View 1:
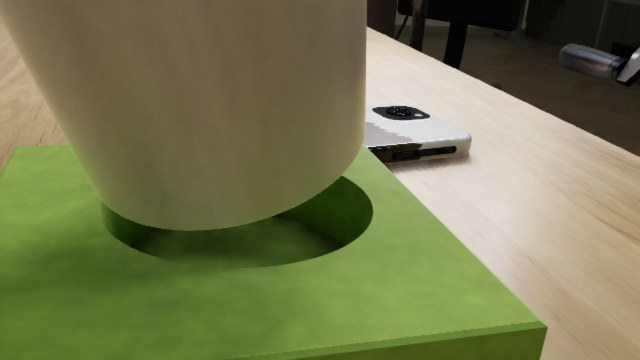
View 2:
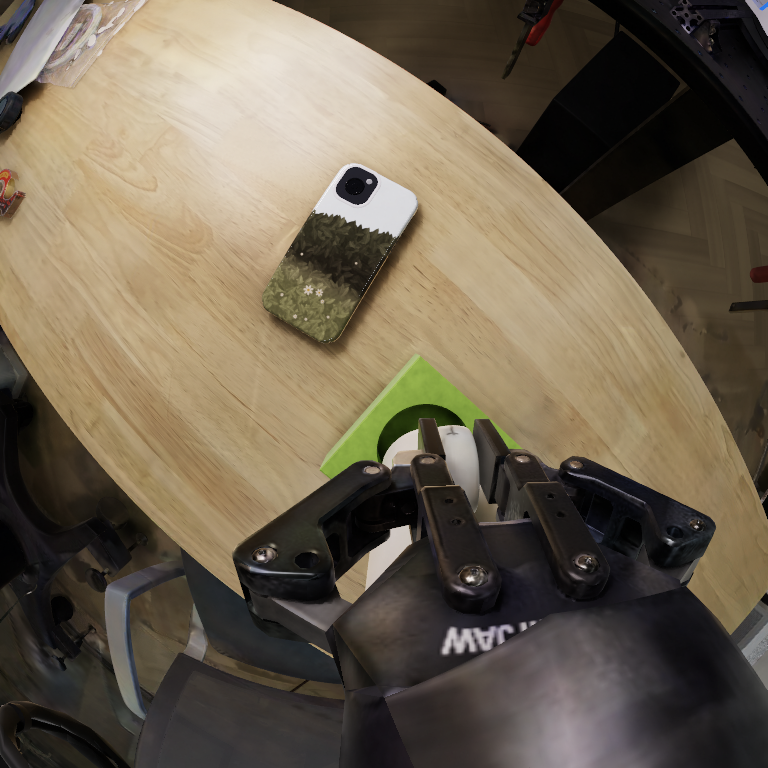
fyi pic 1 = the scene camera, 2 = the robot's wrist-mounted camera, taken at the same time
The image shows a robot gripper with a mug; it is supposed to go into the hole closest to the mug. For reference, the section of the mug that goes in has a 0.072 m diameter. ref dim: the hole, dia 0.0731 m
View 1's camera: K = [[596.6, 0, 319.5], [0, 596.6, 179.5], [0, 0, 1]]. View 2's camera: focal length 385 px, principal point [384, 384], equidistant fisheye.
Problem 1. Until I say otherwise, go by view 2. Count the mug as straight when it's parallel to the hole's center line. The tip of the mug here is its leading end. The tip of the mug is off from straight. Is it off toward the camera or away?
toward

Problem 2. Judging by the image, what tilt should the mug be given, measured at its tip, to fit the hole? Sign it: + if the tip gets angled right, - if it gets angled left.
-7°

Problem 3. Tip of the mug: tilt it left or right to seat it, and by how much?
Left by 7°

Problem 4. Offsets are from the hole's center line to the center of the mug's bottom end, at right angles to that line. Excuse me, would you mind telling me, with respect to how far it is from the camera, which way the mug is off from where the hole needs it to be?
Too far from the camera

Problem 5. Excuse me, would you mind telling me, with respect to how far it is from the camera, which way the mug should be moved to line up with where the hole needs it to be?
Nearer the camera

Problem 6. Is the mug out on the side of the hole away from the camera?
Yes
